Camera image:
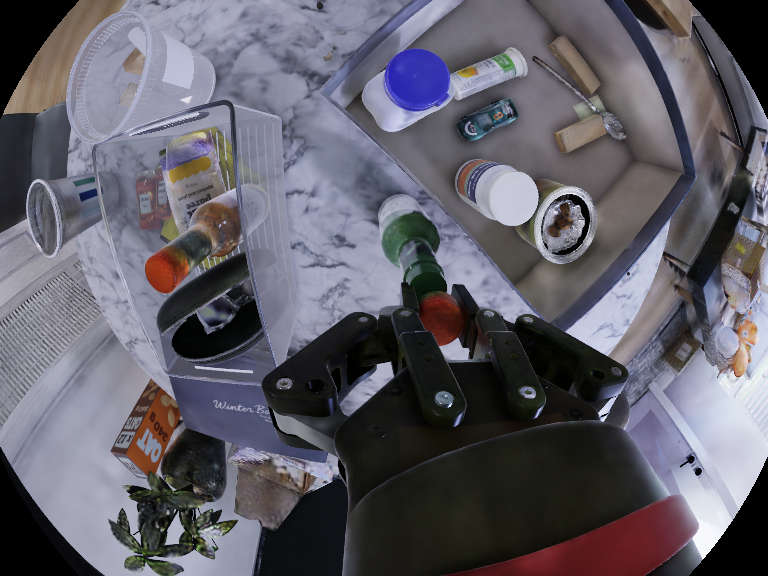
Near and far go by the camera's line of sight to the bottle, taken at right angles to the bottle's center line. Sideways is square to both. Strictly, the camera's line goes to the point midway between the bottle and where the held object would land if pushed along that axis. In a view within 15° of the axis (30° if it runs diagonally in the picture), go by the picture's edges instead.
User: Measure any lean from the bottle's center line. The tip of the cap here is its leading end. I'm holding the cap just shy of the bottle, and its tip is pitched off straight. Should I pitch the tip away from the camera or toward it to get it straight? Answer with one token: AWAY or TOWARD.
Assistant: TOWARD
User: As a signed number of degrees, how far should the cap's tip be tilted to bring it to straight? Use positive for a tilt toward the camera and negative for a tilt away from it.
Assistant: +5.3°
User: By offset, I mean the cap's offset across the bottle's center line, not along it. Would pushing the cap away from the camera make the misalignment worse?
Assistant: Yes
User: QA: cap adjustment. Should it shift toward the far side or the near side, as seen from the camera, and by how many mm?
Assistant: Near side, 9 mm
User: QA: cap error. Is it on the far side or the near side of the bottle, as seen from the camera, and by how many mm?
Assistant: Far side, 9 mm
